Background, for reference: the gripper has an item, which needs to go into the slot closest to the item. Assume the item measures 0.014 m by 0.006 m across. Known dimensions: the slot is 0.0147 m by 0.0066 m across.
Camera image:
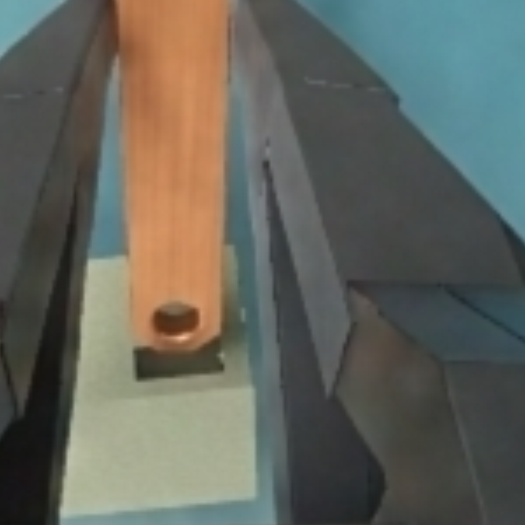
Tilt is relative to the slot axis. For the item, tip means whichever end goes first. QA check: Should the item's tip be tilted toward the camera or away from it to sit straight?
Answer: The tip should be tilted 9° away from the camera.
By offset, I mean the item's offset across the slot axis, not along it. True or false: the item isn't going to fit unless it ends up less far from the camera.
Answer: True
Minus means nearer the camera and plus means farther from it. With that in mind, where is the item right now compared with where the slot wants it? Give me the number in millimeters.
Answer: +2.6 mm
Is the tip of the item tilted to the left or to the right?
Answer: The tip is tilted to the left.
